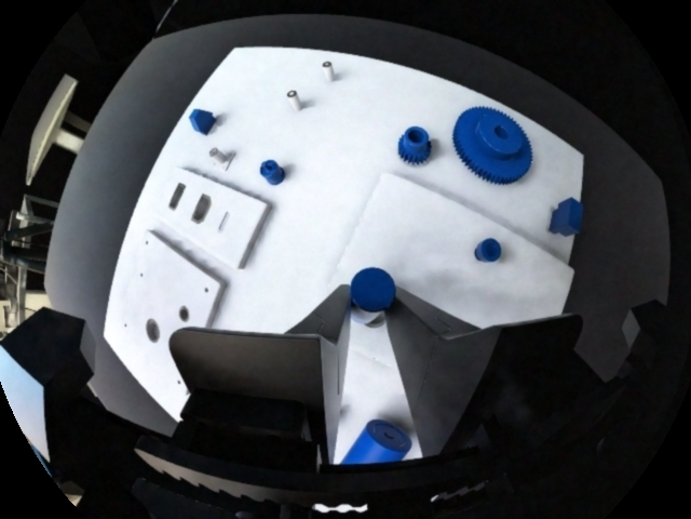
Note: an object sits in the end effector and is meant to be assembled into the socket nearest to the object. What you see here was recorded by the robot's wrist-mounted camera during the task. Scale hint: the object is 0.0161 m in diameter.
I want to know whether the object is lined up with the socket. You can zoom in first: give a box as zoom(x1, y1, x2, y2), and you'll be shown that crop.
zoom(310, 280, 420, 390)
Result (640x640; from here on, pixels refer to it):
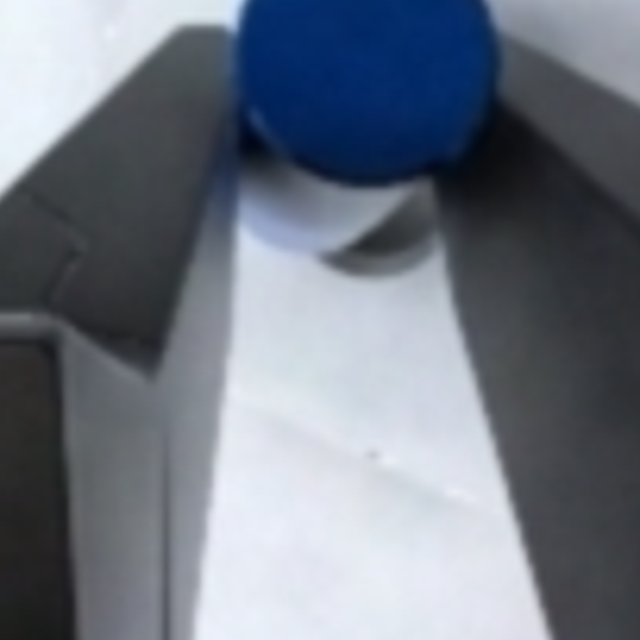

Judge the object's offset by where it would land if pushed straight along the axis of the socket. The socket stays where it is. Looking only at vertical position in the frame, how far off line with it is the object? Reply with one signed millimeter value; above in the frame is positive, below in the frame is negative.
+3.6 mm

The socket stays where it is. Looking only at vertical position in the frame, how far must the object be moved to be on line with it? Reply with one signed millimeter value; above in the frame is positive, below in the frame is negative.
-3.6 mm

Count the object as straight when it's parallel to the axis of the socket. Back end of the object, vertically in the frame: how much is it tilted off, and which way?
14°, up

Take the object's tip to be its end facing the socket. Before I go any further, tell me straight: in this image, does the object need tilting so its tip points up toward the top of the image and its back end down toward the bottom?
Yes
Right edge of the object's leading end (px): [393, 170]
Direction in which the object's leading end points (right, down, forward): [-0.01, 0.33, 0.94]
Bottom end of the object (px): [306, 168]
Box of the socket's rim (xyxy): [288, 109, 458, 277]

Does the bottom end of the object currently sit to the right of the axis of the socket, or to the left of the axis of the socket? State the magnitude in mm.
5.7 mm left

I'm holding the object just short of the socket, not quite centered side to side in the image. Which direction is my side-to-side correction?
Rightward.

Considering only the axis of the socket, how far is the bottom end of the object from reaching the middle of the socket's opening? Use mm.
Hard to tell from nearly end-on: probably 6 to 22 mm. A side view would settle it.
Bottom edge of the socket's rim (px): [372, 278]

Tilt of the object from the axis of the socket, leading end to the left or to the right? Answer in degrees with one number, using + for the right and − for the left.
-9

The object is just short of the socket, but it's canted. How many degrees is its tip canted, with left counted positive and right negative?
+9°
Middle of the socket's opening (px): [373, 194]
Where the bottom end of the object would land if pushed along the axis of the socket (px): [315, 158]
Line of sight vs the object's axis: 9°
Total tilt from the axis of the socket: 16°
